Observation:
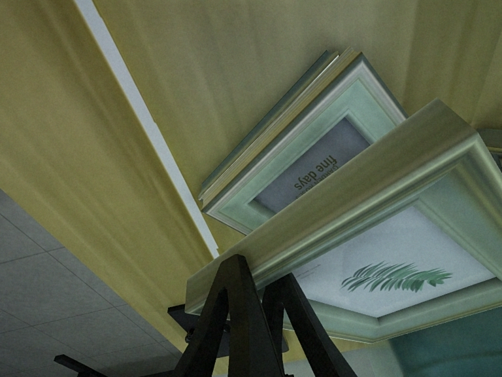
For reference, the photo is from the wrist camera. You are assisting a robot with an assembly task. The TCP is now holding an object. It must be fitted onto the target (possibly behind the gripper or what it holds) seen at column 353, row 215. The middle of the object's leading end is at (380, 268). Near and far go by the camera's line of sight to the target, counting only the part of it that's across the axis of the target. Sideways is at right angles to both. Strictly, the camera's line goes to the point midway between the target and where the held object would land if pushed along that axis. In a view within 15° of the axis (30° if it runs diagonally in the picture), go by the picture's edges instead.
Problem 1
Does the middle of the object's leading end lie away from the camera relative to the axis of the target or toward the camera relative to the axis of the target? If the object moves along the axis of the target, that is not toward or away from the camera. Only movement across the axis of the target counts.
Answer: toward
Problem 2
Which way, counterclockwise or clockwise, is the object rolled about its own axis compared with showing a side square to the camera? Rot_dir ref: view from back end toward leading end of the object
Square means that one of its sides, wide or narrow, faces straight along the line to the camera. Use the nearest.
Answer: counterclockwise
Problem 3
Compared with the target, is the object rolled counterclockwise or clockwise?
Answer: counterclockwise
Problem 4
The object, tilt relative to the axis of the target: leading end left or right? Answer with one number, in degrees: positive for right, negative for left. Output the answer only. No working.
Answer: 5
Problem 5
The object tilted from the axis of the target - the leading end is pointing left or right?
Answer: right
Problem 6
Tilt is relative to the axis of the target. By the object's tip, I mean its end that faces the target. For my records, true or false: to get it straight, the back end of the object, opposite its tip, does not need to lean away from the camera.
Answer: True
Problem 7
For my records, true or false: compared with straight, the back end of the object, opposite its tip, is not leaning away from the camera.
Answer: False
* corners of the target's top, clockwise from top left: (202, 213), (364, 56), (482, 216), (347, 291)
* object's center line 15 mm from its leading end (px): (390, 291)
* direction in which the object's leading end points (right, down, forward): [-0.09, -0.73, 0.68]
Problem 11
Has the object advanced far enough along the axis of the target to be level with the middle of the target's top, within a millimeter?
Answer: no
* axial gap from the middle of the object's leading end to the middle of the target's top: 51.7 mm
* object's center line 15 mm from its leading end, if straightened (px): (392, 289)
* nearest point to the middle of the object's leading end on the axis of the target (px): (384, 271)
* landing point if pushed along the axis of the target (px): (348, 211)
